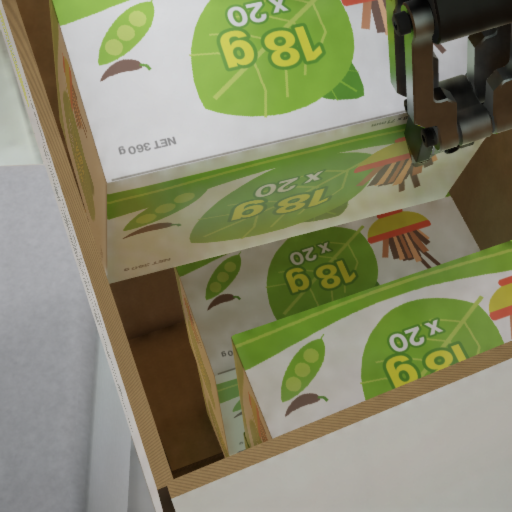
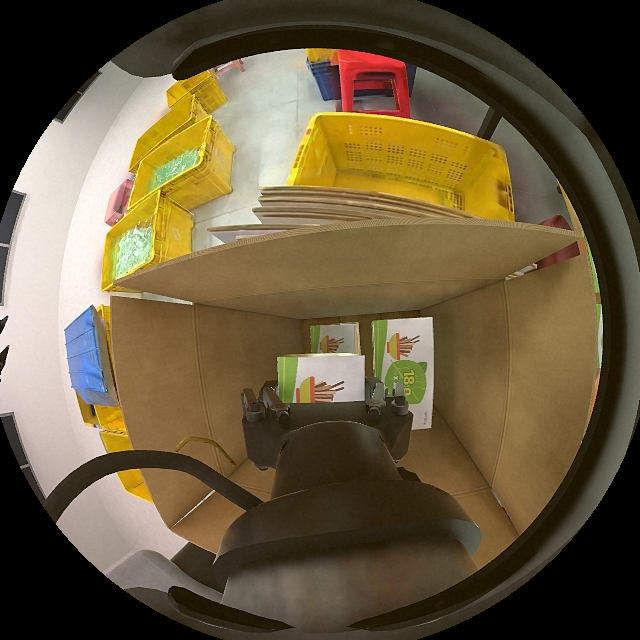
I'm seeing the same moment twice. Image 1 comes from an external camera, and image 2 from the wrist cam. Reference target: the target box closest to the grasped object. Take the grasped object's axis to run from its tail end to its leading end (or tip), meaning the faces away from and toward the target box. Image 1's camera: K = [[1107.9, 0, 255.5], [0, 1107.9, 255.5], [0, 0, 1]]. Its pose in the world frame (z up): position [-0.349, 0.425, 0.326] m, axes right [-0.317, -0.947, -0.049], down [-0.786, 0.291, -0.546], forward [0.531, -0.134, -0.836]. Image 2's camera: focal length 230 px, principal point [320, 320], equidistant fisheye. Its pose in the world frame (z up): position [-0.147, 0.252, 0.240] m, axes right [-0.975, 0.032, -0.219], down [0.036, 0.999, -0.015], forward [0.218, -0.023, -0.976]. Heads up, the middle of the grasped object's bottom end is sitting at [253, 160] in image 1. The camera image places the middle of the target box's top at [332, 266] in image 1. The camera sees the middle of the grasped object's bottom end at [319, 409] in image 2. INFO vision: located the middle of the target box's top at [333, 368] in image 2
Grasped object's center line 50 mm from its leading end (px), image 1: [270, 98]
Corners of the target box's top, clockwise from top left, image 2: [309, 325], [354, 324], [356, 410], [312, 408]
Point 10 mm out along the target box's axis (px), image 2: [332, 370]
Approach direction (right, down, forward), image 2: [0.22, 0.02, 0.98]
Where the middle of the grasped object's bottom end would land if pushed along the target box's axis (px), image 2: [332, 388]
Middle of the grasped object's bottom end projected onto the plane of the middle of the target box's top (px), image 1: [263, 284]

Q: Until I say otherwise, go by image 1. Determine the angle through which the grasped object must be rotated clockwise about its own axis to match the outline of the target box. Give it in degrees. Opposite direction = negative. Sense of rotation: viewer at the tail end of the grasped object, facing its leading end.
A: -0.2

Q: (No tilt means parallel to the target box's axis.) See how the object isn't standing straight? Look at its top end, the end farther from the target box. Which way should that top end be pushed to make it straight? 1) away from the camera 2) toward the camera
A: 1

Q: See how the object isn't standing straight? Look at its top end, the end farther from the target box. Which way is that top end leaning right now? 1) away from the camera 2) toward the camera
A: 2

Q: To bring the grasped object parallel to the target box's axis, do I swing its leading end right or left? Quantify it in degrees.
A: Right, 9.7 deg

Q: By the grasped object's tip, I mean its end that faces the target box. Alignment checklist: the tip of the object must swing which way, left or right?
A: right

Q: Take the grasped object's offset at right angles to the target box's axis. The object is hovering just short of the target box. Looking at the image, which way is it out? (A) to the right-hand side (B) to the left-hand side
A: B

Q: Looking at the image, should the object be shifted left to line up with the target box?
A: No

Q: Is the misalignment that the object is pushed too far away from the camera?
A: No

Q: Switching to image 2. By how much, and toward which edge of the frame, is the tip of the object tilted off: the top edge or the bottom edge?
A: 5.9° toward the bottom edge

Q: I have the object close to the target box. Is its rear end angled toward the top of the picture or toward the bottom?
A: Top
